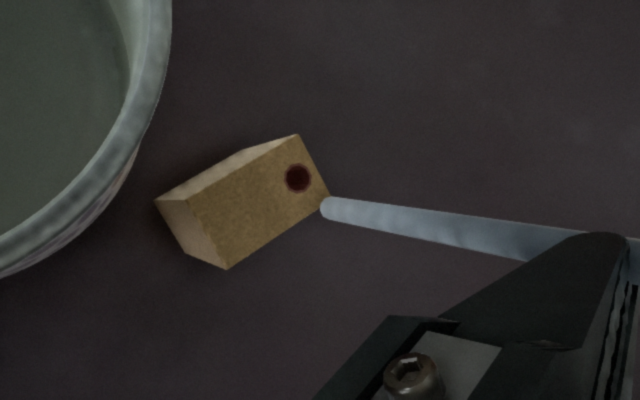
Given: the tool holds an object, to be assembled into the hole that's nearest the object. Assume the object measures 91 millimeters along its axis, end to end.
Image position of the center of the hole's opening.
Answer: [297, 178]
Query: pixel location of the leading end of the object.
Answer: [328, 207]
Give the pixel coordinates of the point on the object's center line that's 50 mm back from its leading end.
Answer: [463, 231]
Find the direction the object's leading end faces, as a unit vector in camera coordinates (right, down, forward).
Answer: [-0.51, -0.08, 0.86]
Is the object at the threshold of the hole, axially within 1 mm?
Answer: yes
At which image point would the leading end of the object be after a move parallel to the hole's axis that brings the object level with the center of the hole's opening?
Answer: [327, 207]
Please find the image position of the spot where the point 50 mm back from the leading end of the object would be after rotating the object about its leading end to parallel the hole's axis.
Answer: [450, 209]
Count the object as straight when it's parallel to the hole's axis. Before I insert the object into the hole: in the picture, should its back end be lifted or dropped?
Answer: Lifted
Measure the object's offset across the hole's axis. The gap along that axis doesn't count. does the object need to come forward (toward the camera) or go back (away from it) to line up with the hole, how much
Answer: forward, 8.5 mm
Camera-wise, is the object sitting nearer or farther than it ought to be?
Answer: farther
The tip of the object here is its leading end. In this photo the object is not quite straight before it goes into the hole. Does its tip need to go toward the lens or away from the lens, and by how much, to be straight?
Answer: Away from the lens, 4°
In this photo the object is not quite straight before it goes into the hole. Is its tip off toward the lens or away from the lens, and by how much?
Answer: Toward the lens, 4°
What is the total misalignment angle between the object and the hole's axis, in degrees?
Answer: 6°
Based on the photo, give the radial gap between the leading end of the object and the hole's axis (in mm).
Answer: 11.9 mm
